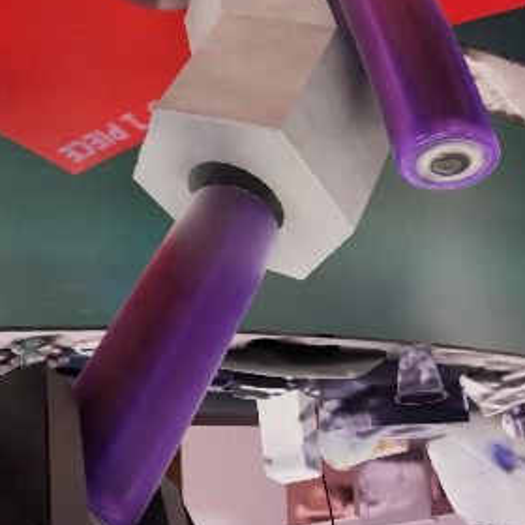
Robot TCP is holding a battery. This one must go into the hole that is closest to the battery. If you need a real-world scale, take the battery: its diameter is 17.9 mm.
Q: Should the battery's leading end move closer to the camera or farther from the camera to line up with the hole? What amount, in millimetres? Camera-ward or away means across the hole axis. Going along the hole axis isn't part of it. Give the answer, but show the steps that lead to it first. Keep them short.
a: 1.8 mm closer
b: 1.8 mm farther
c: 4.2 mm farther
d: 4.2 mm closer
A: Leading end at (234, 221), hole at (235, 200)
Gap along the axis ≈ 3.1 mm
Pushed straight in, it lands at (240, 209)
Its miss has a component of 5.3 px farther from the camera
Scale that way ≈ 3.0 px/mm
Offset = 5.3 / 3.0 = 1.8 mm
Answer: a

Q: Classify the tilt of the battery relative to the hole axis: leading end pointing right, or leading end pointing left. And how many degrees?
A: 1° left

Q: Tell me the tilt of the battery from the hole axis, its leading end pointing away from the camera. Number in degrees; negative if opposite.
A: 12

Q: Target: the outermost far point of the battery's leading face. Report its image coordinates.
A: (218, 249)

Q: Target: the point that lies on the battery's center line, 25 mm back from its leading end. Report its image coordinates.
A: (183, 313)

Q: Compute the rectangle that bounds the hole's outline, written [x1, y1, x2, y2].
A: [187, 161, 284, 236]

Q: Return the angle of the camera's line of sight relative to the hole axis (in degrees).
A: 55
